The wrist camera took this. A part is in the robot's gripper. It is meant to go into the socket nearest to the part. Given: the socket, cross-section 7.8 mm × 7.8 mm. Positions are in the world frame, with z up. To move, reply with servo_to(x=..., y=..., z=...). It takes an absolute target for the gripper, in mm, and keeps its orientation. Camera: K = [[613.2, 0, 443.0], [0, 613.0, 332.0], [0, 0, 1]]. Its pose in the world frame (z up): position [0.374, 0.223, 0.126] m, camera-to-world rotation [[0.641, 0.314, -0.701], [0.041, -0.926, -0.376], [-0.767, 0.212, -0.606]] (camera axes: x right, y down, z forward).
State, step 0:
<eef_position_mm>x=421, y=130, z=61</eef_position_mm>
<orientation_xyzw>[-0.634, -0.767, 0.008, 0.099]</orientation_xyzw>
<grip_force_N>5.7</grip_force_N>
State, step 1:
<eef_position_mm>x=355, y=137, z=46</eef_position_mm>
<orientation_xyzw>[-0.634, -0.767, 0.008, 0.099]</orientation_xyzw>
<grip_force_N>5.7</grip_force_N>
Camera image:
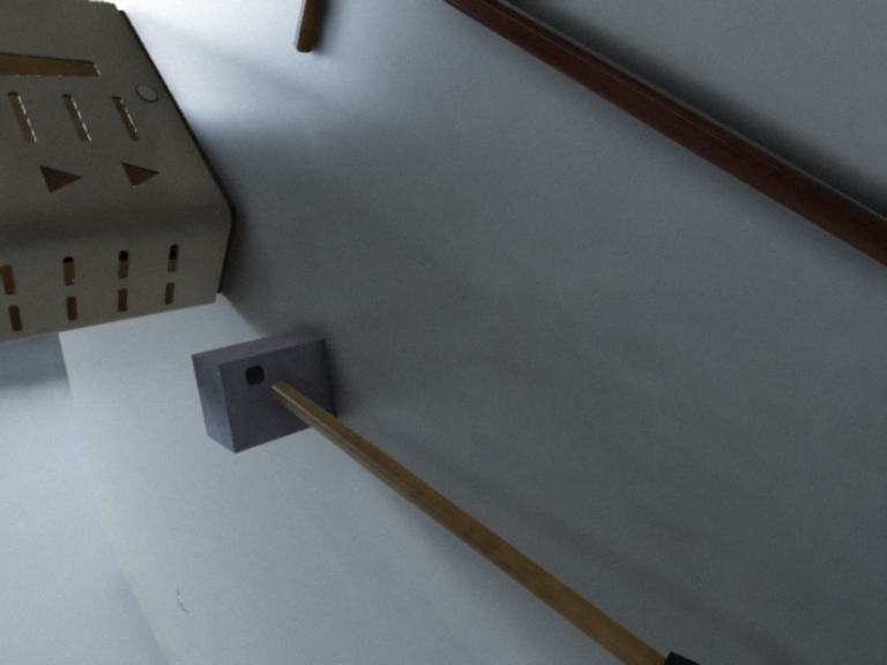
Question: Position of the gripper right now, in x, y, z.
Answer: x=355, y=137, z=46
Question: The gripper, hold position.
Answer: servo_to(x=355, y=137, z=46)
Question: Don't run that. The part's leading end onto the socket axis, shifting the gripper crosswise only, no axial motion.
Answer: servo_to(x=354, y=142, z=50)
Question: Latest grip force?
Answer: 5.7 N
